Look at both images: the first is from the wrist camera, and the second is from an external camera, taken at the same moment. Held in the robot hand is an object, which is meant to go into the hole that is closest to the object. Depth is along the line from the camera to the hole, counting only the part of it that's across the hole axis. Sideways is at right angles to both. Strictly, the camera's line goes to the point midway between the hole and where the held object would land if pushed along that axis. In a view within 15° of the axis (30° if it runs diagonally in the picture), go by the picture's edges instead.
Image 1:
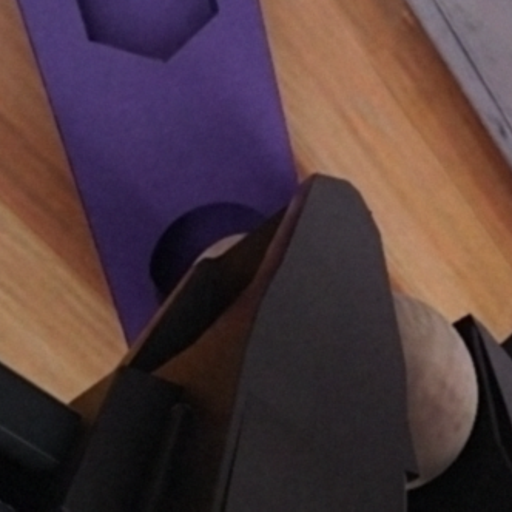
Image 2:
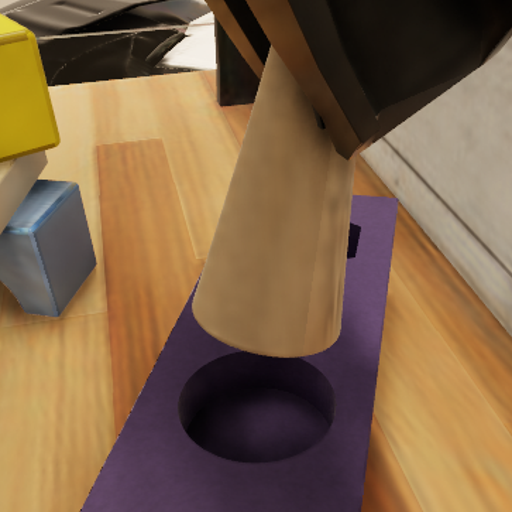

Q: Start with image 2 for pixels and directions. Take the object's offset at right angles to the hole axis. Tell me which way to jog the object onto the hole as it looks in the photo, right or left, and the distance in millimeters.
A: Left, 1.9 millimeters
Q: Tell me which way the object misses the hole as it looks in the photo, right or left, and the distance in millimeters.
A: Right, 1.9 millimeters
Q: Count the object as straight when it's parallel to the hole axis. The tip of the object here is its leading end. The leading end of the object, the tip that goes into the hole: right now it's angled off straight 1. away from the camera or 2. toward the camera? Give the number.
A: 2
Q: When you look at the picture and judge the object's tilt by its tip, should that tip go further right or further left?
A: The tip should go further right.
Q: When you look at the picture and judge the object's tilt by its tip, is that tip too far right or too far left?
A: The tip is too far left.
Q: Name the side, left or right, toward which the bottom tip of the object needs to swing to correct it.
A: right
